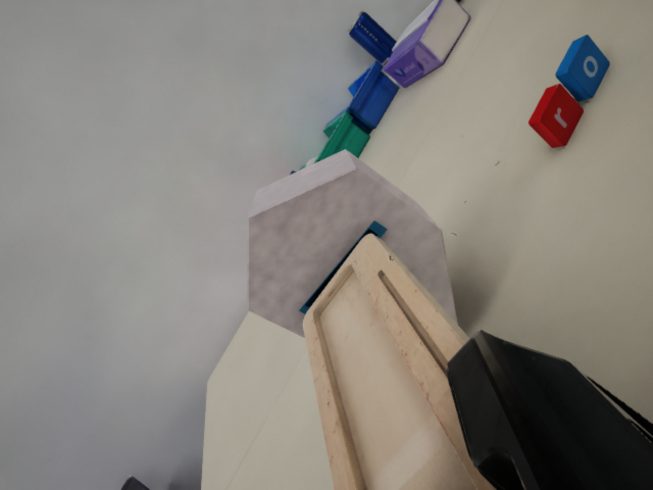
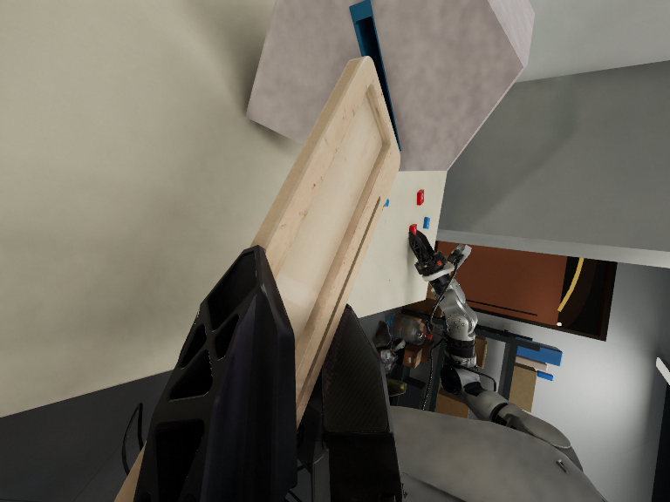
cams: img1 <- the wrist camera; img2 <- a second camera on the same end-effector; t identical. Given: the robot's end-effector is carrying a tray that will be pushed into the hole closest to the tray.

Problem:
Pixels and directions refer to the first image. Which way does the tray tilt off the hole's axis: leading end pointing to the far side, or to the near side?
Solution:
Far side

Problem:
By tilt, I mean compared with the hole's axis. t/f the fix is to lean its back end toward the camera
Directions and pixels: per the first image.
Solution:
false

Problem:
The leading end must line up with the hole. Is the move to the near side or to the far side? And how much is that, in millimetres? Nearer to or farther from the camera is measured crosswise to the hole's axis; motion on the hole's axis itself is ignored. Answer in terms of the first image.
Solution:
Far side, 6.1 mm

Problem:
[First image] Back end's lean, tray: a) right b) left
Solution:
a

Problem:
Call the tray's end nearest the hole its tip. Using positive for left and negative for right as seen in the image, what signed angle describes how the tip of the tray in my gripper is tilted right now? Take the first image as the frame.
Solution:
7°

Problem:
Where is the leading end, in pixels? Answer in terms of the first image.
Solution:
[339, 279]

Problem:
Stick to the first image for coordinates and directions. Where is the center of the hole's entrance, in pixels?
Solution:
[340, 272]

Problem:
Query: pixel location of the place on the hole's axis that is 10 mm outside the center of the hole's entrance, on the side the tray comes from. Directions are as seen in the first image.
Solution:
[342, 281]

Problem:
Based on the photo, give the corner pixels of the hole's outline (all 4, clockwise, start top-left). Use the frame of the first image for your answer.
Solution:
[369, 228], [380, 236], [315, 311], [304, 305]

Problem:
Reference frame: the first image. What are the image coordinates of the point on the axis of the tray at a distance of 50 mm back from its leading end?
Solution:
[366, 339]

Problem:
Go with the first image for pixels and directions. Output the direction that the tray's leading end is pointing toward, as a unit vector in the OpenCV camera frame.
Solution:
[-0.18, -0.40, 0.90]

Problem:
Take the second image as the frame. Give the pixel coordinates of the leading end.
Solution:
[382, 115]

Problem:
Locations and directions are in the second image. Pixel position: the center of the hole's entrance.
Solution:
[380, 92]

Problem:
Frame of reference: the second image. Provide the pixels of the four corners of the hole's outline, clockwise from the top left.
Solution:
[354, 21], [371, 15], [398, 143], [385, 144]

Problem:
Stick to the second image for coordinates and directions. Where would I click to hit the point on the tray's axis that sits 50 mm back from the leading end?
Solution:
[345, 198]

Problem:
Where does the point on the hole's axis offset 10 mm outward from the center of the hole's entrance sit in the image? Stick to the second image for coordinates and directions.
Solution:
[374, 104]

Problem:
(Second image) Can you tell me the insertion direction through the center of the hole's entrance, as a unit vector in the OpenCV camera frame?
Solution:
[0.38, -0.84, 0.40]

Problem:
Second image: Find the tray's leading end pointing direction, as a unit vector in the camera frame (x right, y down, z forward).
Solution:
[0.38, -0.88, 0.27]

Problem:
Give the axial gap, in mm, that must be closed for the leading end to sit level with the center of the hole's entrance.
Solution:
15.7 mm

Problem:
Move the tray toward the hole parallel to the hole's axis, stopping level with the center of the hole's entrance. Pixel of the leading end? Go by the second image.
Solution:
[391, 96]

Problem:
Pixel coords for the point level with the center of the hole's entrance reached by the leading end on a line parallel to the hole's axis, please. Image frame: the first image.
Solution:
[336, 264]

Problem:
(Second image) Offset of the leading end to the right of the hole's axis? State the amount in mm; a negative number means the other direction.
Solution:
6.2

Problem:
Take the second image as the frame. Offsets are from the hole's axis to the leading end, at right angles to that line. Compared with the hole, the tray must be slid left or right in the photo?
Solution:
Left
